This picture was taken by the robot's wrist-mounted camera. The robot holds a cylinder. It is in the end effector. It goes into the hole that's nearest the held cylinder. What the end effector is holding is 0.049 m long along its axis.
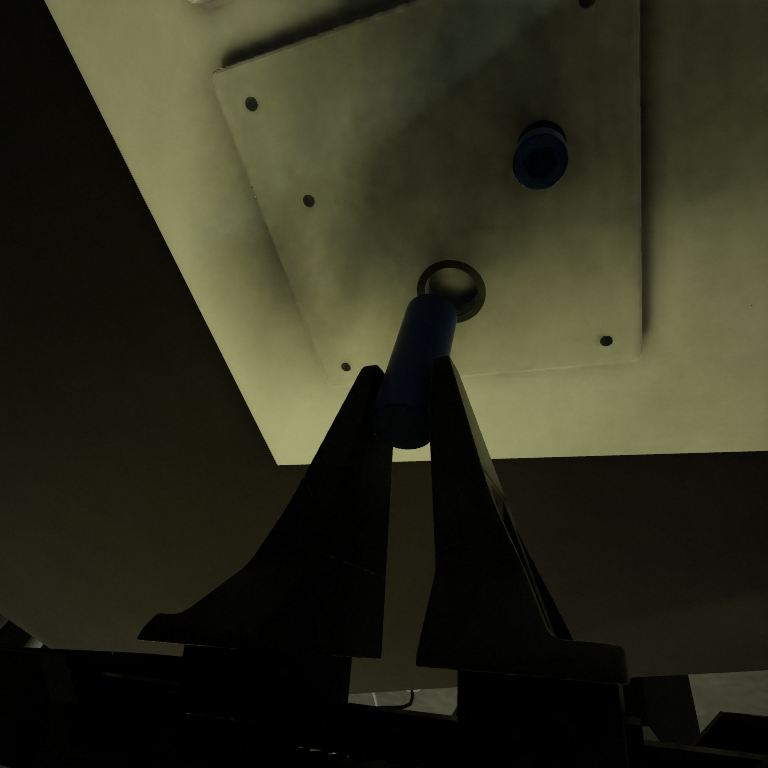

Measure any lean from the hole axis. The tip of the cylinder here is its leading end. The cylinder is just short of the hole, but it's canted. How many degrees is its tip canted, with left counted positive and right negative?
+3°
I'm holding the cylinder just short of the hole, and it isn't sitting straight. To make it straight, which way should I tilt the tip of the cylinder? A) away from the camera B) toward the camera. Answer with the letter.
A
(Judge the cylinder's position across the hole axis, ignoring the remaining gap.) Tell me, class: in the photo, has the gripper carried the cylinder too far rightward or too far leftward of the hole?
It has carried it too far leftward.
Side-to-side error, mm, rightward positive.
-3 mm
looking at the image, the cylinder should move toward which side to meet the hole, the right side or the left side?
the right side
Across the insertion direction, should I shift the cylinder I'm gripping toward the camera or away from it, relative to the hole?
I should shift it toward the camera.
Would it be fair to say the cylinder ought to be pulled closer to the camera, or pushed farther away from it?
pulled
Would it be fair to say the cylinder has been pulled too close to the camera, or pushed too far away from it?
pushed
